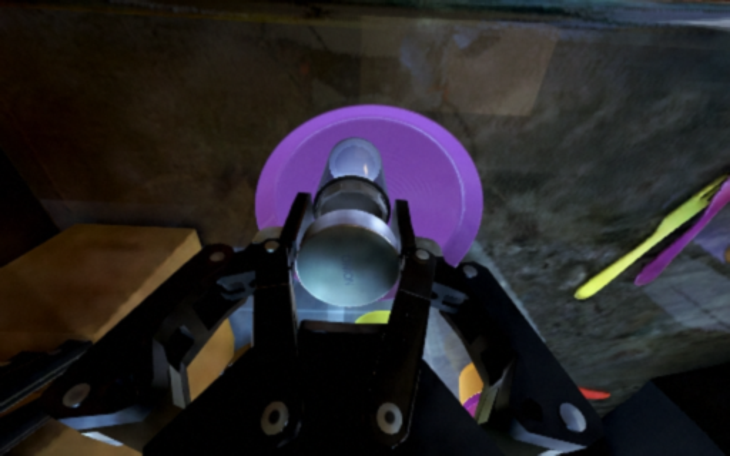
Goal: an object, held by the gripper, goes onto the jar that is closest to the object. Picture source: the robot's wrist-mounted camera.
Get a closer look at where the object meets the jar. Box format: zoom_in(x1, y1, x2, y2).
zoom_in(260, 150, 440, 330)
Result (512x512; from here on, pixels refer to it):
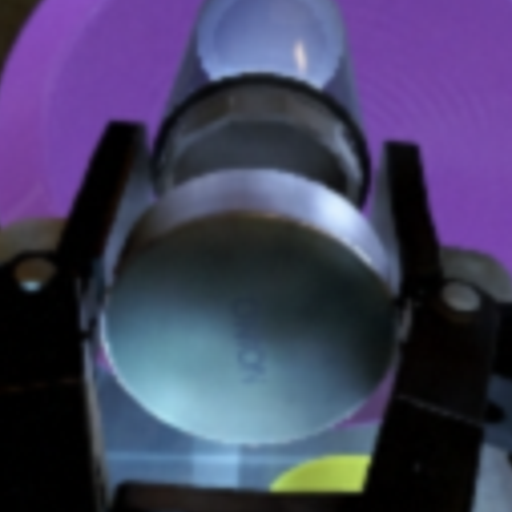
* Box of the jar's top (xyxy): [156, 113, 360, 285]
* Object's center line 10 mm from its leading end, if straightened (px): [250, 332]
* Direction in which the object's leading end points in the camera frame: [-0.01, -0.50, 0.87]
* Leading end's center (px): [253, 290]
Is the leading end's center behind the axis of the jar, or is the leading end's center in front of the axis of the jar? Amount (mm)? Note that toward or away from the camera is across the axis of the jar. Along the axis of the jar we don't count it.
Behind, 2.2 mm
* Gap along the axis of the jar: 22.3 mm
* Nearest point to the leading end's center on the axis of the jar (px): [253, 279]
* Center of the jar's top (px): [258, 205]
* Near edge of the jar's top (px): [265, 112]
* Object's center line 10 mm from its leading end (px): [250, 329]
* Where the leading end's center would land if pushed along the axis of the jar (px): [258, 215]
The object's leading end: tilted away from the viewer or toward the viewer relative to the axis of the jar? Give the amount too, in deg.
Away, 3.1°
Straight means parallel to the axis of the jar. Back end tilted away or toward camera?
toward
